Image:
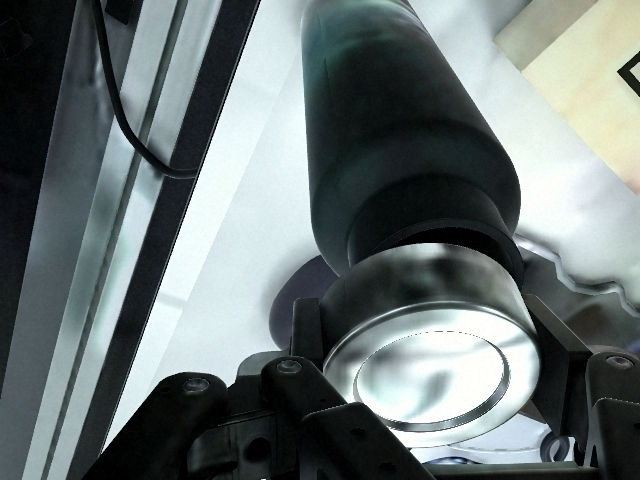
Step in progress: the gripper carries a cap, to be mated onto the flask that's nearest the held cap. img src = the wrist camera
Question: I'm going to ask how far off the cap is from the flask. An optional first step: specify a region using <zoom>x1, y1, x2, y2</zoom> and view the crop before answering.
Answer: <zoom>240, 100, 620, 480</zoom>
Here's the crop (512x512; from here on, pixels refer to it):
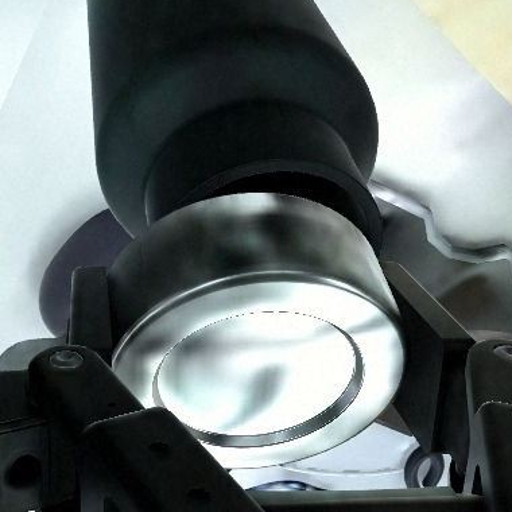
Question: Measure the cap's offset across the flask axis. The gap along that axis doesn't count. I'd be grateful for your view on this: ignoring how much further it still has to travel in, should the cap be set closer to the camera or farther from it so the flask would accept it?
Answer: closer
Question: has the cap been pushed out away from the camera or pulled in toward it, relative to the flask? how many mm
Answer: pushed out away from the camera, 2.0 mm
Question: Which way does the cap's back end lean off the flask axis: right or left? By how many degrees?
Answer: 1° left
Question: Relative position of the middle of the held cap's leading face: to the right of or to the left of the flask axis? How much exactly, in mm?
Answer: 8.3 mm left
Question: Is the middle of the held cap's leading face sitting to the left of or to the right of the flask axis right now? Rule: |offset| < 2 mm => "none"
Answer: left
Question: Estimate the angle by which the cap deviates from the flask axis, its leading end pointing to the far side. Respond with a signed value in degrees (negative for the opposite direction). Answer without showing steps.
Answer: -2
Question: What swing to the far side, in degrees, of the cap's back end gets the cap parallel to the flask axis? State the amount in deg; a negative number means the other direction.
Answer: -2
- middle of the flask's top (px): (268, 255)
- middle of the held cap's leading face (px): (238, 299)
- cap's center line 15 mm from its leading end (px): (251, 355)
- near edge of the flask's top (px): (244, 164)
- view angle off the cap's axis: 47°
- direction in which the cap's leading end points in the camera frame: [-0.03, -0.61, 0.79]
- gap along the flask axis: 8.3 mm
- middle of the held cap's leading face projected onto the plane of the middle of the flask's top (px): (231, 272)
